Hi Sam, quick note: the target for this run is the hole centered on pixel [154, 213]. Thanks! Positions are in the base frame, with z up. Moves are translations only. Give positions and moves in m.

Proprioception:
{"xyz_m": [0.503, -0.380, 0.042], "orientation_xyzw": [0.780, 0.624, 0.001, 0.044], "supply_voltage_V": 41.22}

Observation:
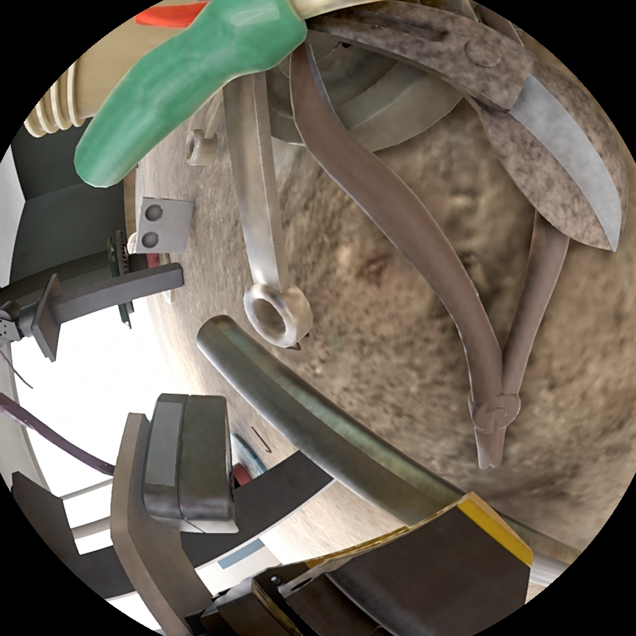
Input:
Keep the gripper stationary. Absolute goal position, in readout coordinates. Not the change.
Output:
[0.503, -0.380, 0.042]
